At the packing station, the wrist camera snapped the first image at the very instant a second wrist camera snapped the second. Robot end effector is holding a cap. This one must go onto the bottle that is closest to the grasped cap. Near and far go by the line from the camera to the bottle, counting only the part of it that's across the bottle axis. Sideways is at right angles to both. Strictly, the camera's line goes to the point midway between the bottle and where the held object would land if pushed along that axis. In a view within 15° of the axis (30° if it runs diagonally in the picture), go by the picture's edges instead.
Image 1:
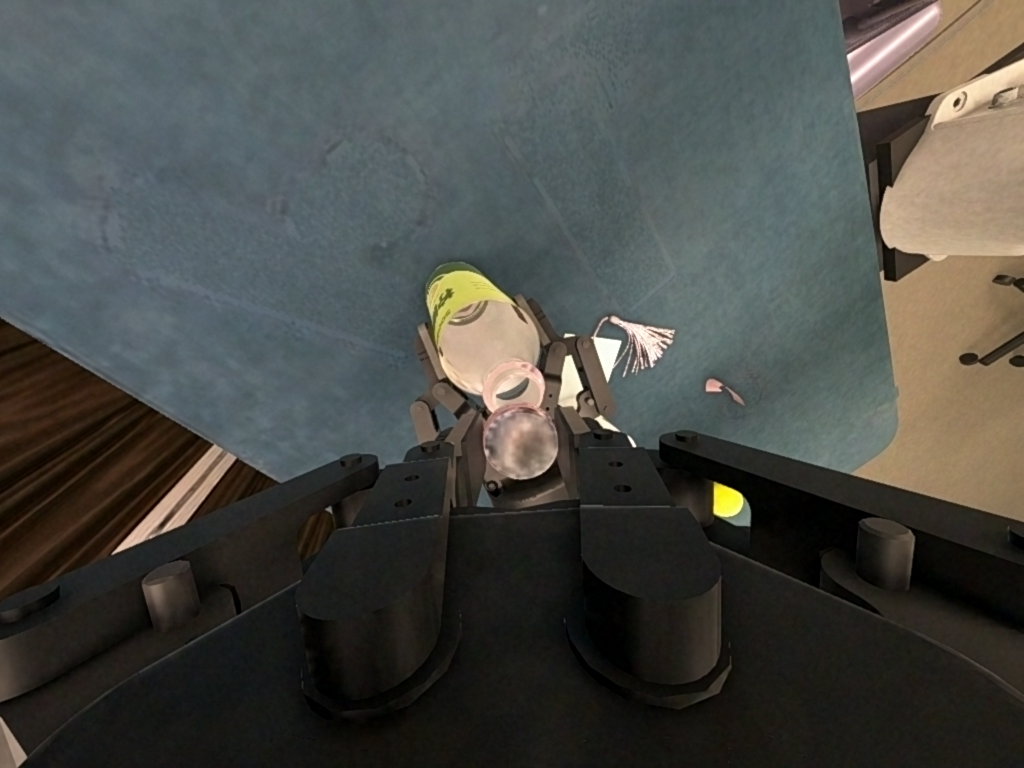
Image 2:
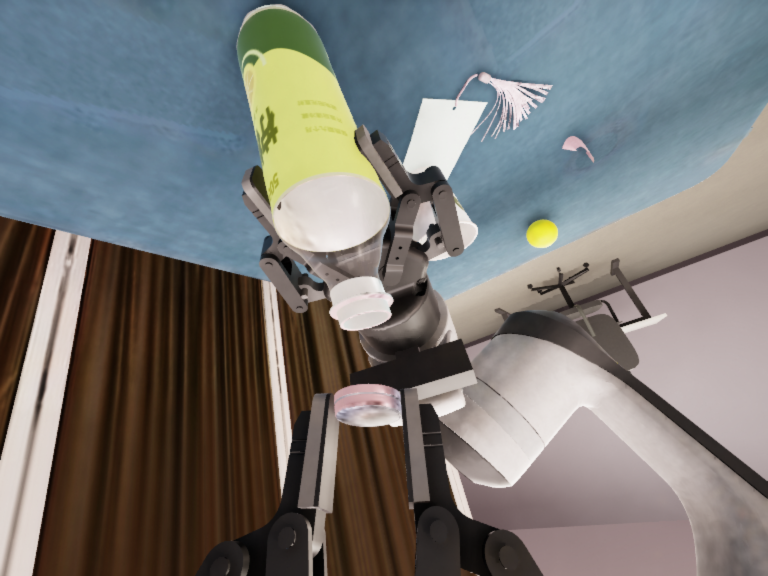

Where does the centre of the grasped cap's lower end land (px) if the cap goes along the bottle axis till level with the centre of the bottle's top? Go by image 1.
x=503, y=397

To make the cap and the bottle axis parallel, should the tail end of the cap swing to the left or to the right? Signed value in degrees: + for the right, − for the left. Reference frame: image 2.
12

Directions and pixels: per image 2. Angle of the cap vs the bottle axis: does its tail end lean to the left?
Yes

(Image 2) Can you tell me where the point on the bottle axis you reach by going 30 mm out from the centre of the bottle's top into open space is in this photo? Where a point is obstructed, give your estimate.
x=382, y=385

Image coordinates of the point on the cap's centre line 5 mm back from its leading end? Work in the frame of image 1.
x=519, y=441

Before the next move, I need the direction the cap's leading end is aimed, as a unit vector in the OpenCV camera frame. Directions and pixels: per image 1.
[0.02, -0.17, 0.98]

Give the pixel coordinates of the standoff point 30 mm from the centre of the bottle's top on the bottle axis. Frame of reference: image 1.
x=534, y=431

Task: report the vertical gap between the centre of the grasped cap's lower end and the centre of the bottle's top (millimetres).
33 mm

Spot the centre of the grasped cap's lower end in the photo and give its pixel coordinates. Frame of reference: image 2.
x=367, y=397

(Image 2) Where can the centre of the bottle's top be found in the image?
x=366, y=321

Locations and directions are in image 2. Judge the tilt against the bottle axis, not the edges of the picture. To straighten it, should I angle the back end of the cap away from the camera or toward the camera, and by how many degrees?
Away from the camera, 16 degrees

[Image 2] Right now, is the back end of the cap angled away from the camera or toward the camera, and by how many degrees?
Toward the camera, 16 degrees

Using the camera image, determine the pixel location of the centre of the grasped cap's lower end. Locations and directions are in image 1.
x=519, y=437

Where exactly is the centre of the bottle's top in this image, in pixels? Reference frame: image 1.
x=518, y=397

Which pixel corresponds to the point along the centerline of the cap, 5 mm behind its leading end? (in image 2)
x=367, y=409

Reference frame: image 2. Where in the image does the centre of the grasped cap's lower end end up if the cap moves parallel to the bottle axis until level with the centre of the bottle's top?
x=351, y=324

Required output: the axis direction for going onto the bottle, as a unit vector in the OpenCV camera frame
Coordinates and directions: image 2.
[-0.25, -0.88, 0.40]
